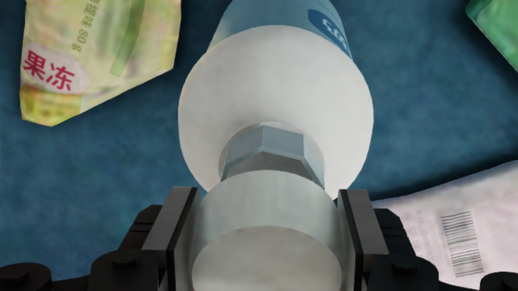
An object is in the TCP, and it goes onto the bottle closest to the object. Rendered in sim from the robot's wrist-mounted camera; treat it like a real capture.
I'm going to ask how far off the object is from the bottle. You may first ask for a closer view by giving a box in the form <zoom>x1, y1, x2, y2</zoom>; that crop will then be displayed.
<zoom>130, 1, 420, 291</zoom>
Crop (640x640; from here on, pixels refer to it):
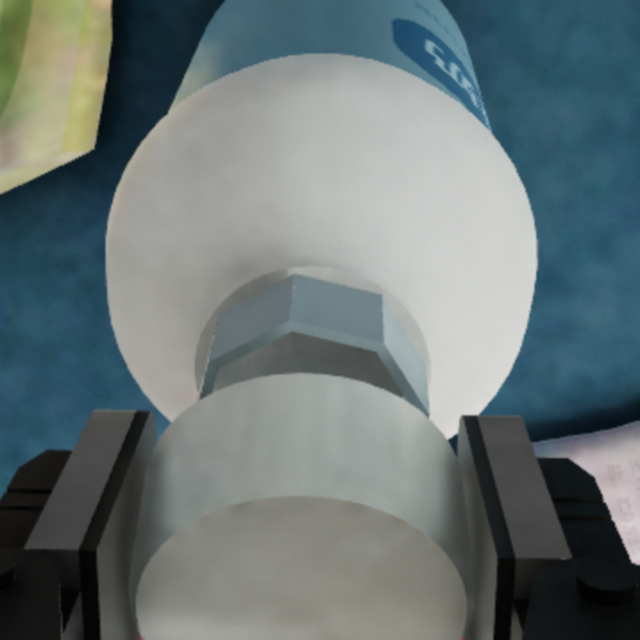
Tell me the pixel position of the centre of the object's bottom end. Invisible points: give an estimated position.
(303, 495)
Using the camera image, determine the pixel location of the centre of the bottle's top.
(308, 428)
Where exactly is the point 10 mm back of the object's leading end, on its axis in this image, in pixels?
(302, 561)
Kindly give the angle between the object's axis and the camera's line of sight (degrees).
45
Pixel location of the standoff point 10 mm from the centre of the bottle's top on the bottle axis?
(305, 471)
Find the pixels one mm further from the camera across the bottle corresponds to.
6.8
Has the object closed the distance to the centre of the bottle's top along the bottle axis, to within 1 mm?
No
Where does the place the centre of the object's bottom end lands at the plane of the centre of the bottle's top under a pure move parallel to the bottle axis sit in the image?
(308, 416)
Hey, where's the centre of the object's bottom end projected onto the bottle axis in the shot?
(302, 508)
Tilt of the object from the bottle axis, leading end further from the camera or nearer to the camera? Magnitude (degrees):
11° nearer
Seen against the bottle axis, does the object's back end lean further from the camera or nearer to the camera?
Further
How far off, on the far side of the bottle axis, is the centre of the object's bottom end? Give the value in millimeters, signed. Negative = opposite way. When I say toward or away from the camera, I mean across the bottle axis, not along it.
-2
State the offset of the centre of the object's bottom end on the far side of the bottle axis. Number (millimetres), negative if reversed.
-2
